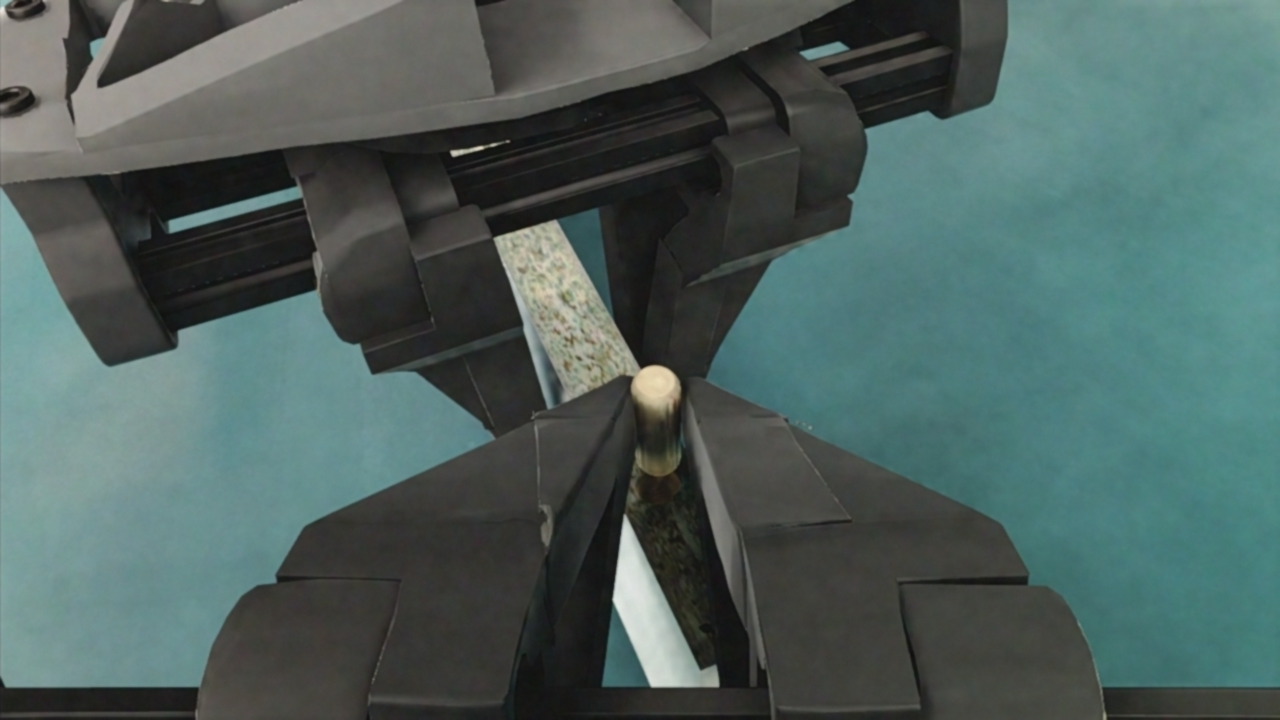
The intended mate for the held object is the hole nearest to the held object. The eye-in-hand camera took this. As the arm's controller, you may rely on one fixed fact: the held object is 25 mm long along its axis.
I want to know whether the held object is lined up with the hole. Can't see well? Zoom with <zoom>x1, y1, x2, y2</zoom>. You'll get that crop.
<zoom>540, 300, 790, 550</zoom>
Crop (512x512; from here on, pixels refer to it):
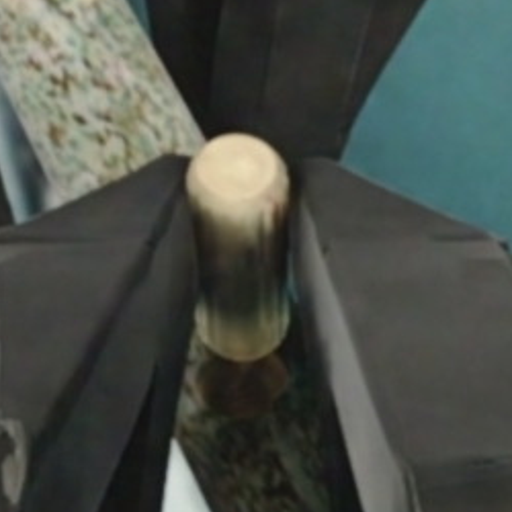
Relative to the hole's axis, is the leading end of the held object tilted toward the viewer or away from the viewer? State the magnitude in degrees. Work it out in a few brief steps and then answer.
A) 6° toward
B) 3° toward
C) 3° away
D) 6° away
Leading end at [242, 331]
20 mm back along its center line: [237, 198]
If it were straight, that would be at [234, 179]
The difference has a component of 18.9 px toward the viewer
At about 9.38 px/mm, that's 18.9 / 9.38 = 2.0 mm
Its back end leans asin(2.0 / 20) = 6° that way, so its leading end points away from the viewer
Answer: D
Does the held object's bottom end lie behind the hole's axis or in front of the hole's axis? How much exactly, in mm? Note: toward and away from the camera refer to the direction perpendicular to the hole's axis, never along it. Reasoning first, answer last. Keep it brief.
Leading end at [242, 331], hole at [243, 379]
Gap along the axis ≈ 2.7 mm
Pushed straight in, it lands at [243, 350]
Its miss has a component of 28.7 px away from the viewer
Scale that way ≈ 9.22 px/mm
Offset = 28.7 / 9.22 = 3.1 mm
Answer: behind, 3.1 mm
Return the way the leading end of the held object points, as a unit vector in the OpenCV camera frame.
[0.03, 0.61, 0.79]
